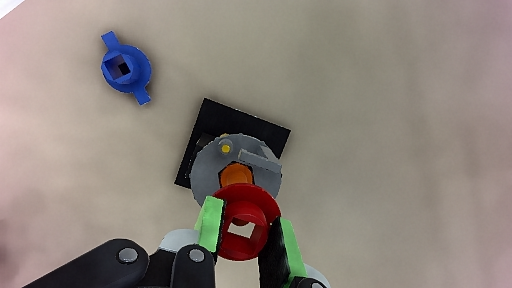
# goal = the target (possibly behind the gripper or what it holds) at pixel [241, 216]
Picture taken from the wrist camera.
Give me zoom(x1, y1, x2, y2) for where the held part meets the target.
zoom(180, 160, 300, 280)
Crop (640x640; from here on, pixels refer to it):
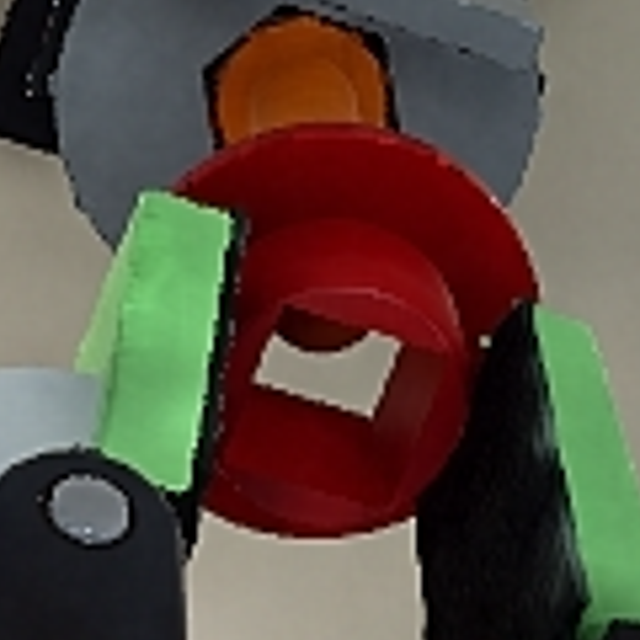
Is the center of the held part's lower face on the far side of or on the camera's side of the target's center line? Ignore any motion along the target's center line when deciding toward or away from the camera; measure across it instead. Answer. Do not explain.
Far side
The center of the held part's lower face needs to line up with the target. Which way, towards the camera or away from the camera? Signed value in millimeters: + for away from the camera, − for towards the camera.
-2
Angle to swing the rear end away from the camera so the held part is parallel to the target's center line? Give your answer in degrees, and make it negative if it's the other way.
0
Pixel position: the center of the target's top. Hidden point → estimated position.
(325,299)
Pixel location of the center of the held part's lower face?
(325,323)
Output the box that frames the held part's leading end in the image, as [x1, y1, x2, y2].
[110, 119, 534, 516]
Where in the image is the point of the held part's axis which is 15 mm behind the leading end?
(335,403)
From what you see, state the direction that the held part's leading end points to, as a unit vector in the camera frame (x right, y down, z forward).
[-0.11, -0.18, 0.98]
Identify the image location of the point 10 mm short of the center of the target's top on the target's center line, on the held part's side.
(331,350)
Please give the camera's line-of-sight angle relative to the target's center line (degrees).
26°
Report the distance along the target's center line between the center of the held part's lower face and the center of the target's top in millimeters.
0 mm
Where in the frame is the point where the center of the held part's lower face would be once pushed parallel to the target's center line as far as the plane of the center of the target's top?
(325,321)
